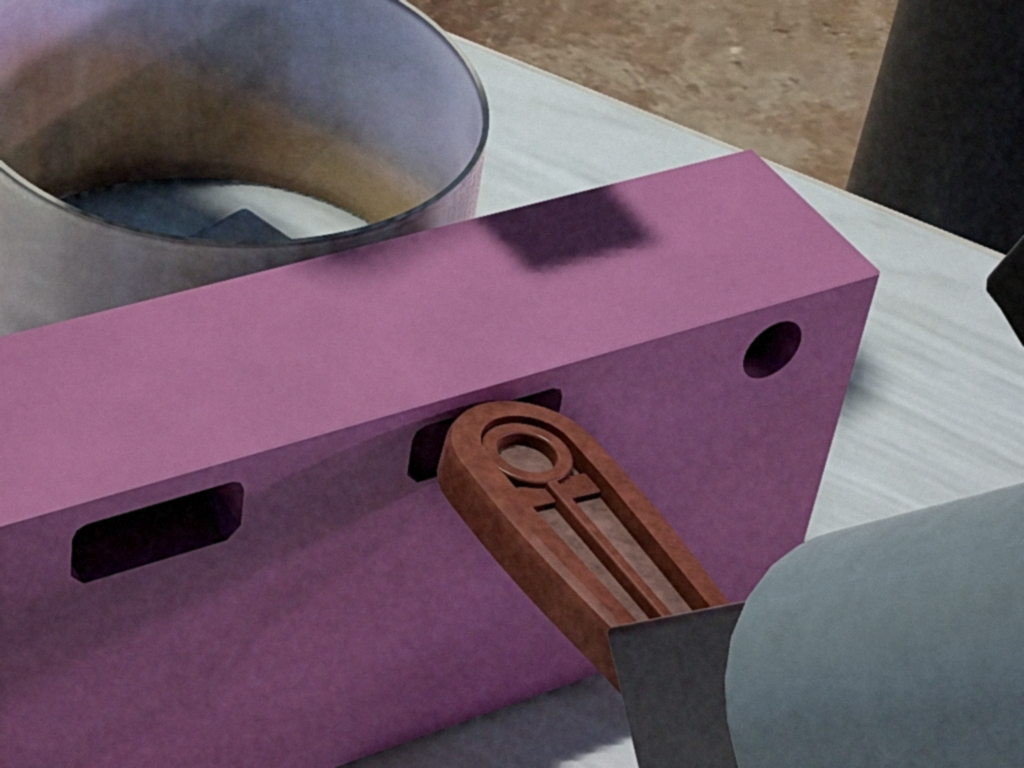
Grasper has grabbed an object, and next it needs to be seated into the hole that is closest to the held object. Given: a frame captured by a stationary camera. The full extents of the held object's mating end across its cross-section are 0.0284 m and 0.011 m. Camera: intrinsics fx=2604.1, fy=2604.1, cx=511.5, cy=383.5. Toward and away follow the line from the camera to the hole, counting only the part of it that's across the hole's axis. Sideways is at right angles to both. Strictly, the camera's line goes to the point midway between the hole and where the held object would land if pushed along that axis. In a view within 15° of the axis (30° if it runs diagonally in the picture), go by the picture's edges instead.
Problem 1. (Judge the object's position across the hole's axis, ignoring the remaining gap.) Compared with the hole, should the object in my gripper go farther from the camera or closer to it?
It should go farther from the camera.
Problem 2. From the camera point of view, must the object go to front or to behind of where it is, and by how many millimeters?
To behind, 4.4 mm
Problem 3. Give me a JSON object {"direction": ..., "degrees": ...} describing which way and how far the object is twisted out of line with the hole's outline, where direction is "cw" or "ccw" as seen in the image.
{"direction": "cw", "degrees": 7}
